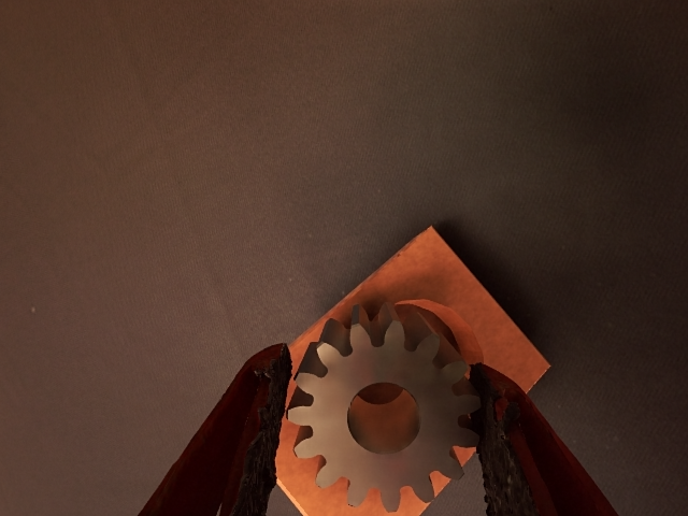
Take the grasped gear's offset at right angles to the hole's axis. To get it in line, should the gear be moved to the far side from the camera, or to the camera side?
To the far side from the camera, 16.5 mm.
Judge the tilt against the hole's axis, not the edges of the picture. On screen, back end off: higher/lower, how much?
Lower, 17.5°
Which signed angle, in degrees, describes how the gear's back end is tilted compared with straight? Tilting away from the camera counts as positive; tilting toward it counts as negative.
-9.3°
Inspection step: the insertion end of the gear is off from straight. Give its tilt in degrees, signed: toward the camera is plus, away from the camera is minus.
-9.3°
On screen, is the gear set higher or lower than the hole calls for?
lower
